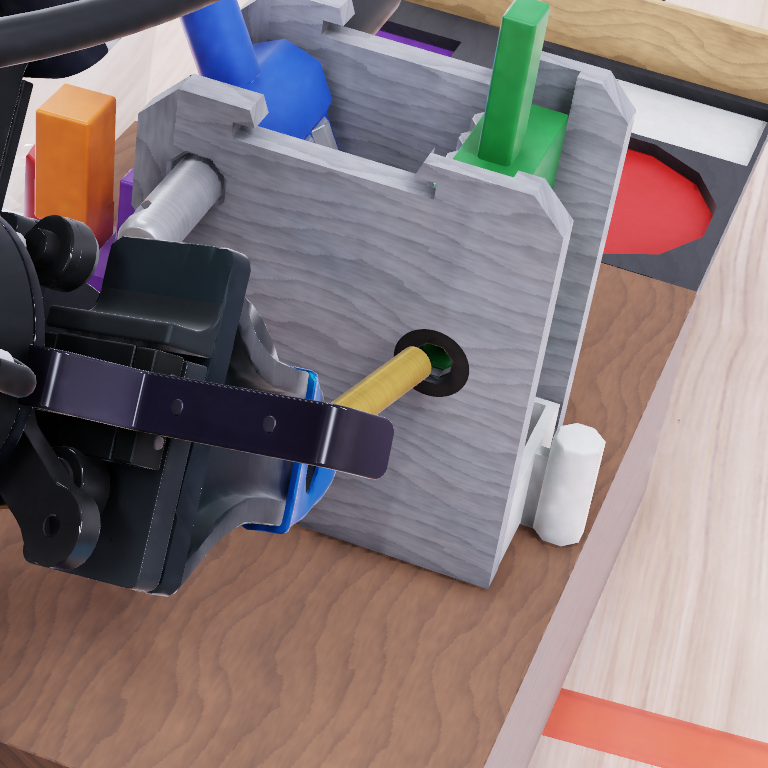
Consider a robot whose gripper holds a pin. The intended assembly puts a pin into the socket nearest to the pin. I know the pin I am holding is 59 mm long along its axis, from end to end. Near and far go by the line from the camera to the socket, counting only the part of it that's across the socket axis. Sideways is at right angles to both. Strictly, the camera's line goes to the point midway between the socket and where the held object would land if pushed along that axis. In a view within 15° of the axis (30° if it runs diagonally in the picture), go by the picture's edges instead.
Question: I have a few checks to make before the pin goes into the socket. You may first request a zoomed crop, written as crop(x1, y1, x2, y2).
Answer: crop(330, 270, 500, 440)
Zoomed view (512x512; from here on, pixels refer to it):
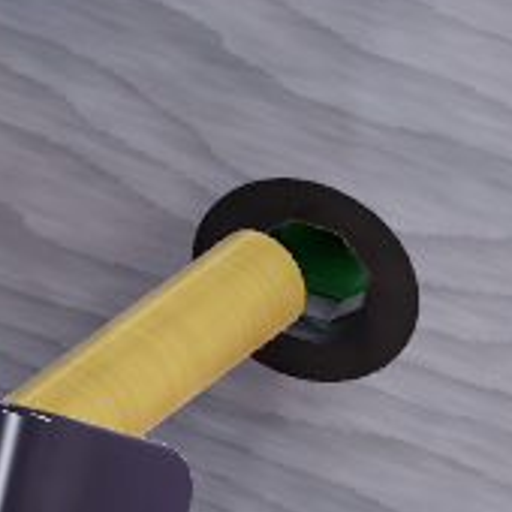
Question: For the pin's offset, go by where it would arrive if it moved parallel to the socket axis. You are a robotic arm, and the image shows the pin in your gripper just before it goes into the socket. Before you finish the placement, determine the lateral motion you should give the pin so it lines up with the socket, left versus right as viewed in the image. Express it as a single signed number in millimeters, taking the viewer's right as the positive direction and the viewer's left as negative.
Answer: +3 mm
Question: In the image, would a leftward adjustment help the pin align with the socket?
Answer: No
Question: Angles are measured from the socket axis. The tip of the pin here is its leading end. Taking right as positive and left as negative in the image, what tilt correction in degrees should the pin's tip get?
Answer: -14°
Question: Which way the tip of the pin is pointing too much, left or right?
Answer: It points too much to the right.
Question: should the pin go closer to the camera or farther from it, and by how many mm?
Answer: farther from the camera, 3 mm
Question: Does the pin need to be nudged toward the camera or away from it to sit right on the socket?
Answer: Away from it
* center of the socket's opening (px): (306, 280)
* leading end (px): (265, 275)
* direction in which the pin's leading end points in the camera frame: [0.59, -0.43, 0.68]
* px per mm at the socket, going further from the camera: 10.5
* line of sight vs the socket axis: 38°
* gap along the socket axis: 6 mm
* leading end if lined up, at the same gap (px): (281, 319)
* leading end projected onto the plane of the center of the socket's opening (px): (291, 236)
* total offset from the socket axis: 4 mm
